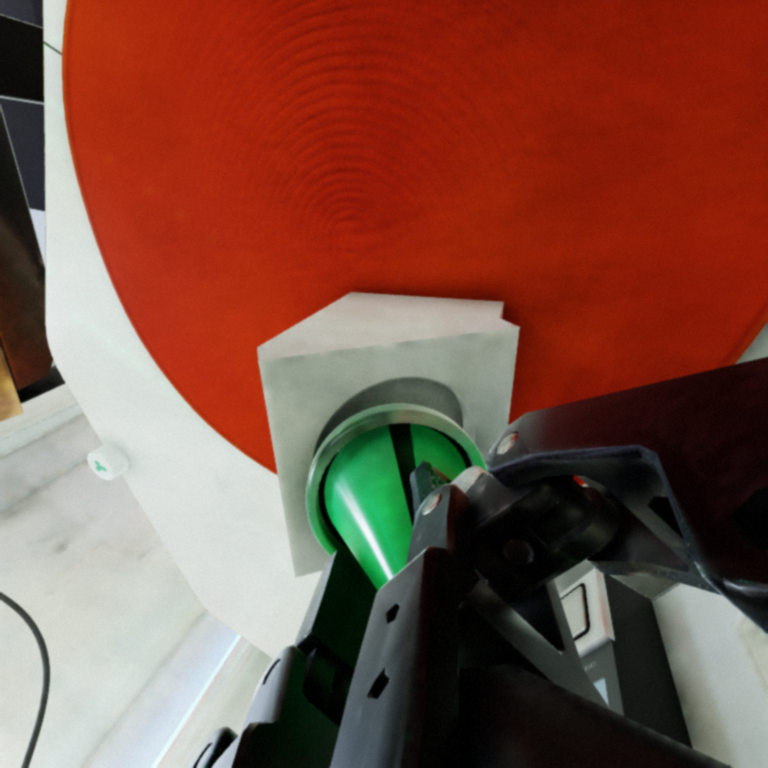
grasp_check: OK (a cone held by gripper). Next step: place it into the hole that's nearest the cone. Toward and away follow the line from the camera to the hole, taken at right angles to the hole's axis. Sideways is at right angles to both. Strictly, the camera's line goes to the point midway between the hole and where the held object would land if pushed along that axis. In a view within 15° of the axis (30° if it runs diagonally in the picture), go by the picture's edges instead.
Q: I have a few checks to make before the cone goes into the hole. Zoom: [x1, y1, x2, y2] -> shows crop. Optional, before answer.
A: [200, 280, 540, 620]
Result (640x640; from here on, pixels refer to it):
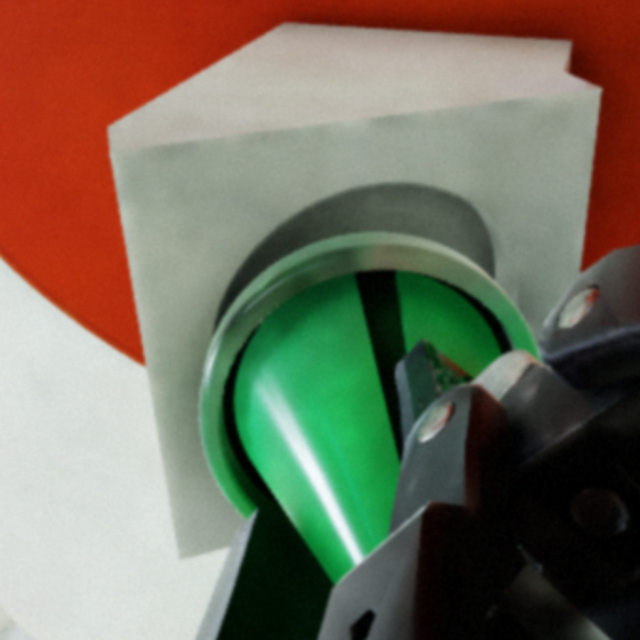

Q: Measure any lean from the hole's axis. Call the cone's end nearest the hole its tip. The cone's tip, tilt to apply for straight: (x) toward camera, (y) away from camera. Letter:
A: x

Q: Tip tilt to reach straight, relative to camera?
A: 15° toward the camera.

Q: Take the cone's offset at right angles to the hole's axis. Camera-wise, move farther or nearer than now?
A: Nearer

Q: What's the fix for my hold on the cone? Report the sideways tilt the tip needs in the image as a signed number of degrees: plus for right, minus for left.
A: -6°

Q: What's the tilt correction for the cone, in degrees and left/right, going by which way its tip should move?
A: 6° left

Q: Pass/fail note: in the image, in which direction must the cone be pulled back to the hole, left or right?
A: Right

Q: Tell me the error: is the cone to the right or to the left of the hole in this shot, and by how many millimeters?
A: To the left, 7 millimeters

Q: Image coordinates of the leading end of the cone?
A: (370, 390)

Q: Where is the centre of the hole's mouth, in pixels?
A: (373, 332)

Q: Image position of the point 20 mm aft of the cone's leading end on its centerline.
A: (384, 442)

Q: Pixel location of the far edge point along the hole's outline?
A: (430, 433)

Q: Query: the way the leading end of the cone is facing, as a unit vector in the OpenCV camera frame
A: [-0.10, -0.22, 0.97]

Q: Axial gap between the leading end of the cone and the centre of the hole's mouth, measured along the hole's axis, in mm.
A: 10 mm

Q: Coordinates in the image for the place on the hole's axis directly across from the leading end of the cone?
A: (389, 357)

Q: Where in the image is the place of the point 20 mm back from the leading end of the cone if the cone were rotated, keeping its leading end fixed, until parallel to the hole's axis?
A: (405, 456)

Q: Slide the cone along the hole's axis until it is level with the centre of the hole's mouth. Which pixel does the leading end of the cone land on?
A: (356, 364)

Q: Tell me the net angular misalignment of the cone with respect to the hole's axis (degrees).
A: 16°
